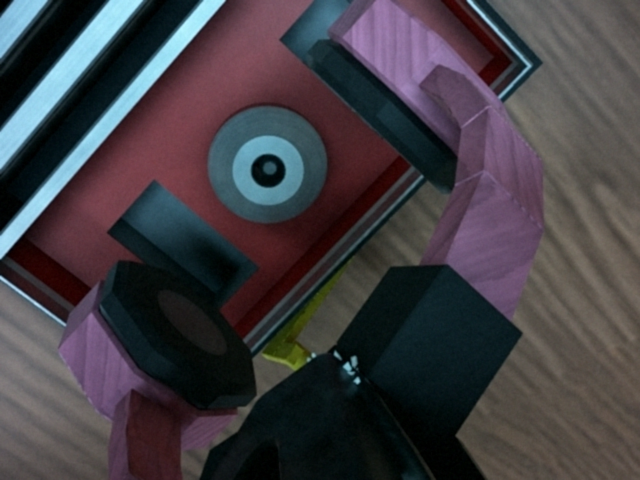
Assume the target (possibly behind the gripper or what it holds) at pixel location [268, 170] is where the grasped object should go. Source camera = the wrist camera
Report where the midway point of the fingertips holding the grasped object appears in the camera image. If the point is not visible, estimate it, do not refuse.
(346, 414)
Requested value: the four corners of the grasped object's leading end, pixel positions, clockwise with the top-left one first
(386, 17), (441, 76), (170, 362), (109, 319)
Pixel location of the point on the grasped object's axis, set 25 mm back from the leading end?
(282, 232)
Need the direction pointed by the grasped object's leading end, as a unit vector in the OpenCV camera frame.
[-0.16, -0.35, 0.92]
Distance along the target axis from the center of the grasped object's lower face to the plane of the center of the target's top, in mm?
Hard to tell when looking along the axis: about 22 to 47 mm. A look from the side would help.
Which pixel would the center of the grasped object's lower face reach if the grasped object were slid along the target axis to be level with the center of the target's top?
(268, 170)
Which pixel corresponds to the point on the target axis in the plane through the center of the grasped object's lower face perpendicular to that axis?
(271, 201)
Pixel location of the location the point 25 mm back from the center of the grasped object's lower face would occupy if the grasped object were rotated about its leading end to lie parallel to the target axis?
(274, 228)
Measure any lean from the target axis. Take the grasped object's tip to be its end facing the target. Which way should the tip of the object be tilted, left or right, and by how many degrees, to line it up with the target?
Right, 4 degrees
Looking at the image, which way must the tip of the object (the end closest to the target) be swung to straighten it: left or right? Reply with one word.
right
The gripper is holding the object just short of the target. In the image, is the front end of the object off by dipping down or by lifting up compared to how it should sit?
up
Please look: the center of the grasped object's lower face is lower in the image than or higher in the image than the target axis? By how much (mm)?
0.2 mm higher
